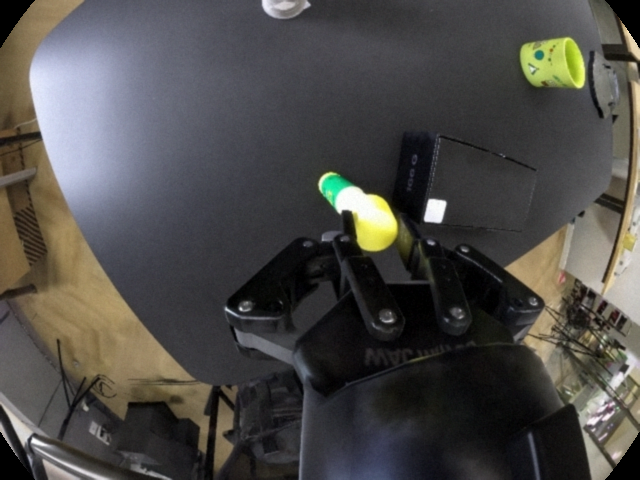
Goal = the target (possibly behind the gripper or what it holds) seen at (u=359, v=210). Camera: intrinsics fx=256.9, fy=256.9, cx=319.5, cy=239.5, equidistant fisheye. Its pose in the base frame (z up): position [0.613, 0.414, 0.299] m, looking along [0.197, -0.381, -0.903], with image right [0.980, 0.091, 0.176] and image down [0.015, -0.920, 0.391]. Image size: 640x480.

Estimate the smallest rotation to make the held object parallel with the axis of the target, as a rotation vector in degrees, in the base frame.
[-7, 11, 0]

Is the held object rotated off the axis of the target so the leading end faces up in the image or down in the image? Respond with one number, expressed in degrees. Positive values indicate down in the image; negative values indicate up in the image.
-6

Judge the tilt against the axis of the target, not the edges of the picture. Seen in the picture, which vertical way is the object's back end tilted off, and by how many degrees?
Down, 6°

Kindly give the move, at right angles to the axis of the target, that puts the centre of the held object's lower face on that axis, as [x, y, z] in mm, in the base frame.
[-0.6, -3.0, 0.0]

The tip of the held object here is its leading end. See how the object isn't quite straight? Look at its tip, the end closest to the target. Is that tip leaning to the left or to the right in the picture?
Right

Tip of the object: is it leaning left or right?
Right.

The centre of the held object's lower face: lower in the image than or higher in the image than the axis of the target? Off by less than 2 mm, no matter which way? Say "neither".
higher

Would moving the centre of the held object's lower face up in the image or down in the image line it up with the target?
down

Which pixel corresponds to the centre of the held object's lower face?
(369, 214)

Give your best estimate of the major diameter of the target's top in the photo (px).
30 px

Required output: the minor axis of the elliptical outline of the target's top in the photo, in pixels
27 px

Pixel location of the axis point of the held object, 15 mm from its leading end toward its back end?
(372, 222)

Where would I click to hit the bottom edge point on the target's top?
(359, 224)

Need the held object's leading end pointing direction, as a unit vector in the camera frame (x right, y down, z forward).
[0.03, -0.49, 0.87]

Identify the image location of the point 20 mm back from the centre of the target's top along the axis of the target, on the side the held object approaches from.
(368, 218)

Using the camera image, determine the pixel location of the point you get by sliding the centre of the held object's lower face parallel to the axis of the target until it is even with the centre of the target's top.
(361, 206)

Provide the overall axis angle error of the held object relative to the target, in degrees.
13°
